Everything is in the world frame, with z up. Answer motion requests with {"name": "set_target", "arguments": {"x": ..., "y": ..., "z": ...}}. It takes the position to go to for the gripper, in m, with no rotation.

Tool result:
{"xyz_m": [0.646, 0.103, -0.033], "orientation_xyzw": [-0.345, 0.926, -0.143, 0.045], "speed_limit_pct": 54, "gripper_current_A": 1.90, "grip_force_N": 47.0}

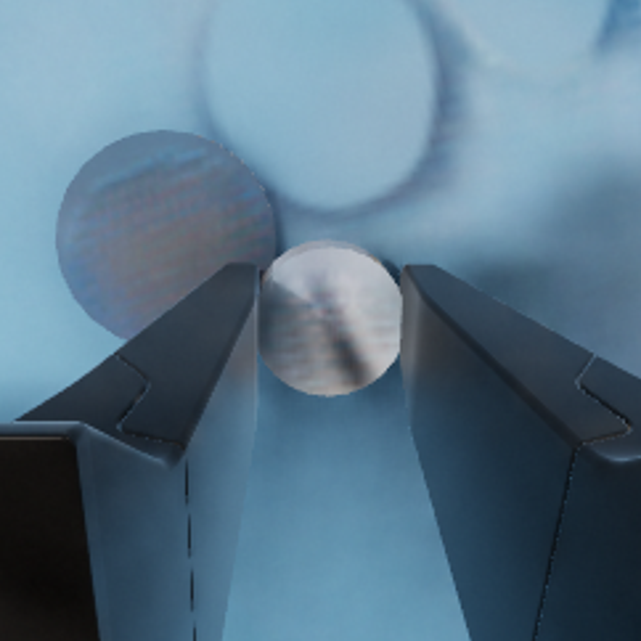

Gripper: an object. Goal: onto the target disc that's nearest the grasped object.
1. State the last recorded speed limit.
54%
